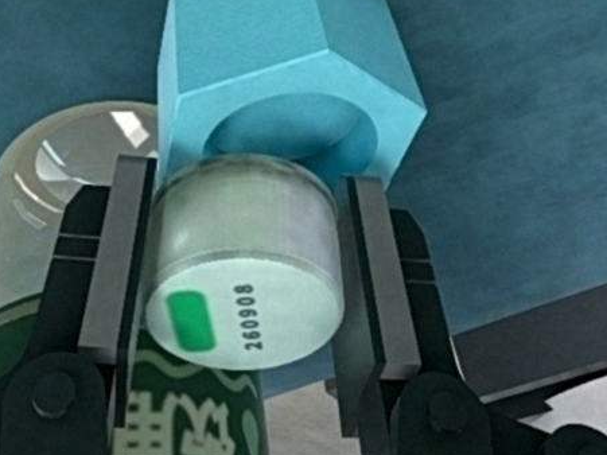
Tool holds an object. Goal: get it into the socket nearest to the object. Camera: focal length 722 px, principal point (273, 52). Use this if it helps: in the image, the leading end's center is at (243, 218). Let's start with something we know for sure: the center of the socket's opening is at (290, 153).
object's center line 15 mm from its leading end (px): (242, 290)
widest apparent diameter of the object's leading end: 188 px
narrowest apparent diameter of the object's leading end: 124 px
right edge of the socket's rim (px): (378, 140)
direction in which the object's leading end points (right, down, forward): [-0.02, -0.60, 0.80]
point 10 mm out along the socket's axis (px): (297, 195)
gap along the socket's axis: 16 mm
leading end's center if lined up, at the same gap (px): (302, 221)
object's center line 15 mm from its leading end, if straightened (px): (252, 295)
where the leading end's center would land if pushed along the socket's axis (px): (236, 149)
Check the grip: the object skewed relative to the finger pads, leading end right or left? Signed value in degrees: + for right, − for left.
0
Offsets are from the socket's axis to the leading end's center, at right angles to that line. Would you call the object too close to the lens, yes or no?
Yes
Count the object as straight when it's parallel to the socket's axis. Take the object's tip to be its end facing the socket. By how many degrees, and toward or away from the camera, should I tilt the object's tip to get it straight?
7 degrees, toward the camera.
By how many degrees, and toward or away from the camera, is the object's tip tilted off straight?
7 degrees, away from the camera.
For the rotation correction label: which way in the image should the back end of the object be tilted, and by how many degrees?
Right, 5°
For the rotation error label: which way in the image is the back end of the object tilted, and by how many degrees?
Left, 5°
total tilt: 9°
